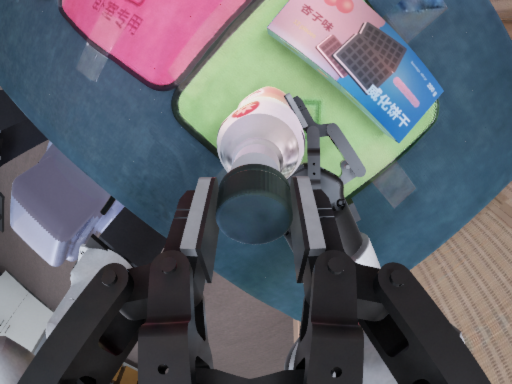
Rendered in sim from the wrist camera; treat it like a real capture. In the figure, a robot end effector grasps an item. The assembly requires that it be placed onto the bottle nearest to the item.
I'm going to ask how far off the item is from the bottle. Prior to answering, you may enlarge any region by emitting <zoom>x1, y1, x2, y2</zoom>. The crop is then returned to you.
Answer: <zoom>190, 110, 350, 270</zoom>
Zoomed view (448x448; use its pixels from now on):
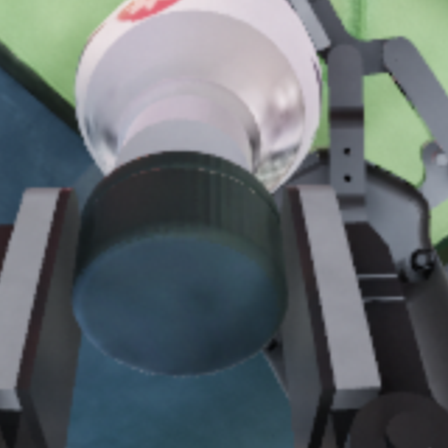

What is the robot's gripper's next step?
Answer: Swing the item's back end 5 deg left and 10 deg closer to the camera, pivoting on its leading end. Move the item 1 mm left and 4 mm farther from the camera. Then slide it straight on.

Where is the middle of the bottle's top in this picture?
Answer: (181, 185)

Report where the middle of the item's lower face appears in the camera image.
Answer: (180, 232)

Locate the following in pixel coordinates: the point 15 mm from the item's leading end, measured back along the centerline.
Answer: (179, 300)

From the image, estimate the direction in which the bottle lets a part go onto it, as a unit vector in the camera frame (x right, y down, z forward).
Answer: [0.07, -0.48, 0.87]

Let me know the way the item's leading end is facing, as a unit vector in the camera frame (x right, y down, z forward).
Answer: [0.01, -0.64, 0.77]

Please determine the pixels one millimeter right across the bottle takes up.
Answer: 5.2

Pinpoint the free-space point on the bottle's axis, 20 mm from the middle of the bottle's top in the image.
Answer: (172, 236)

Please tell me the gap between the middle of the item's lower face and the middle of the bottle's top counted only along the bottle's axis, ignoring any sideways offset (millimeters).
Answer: 25 mm

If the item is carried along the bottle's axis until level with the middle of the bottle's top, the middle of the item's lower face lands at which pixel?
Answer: (190, 168)
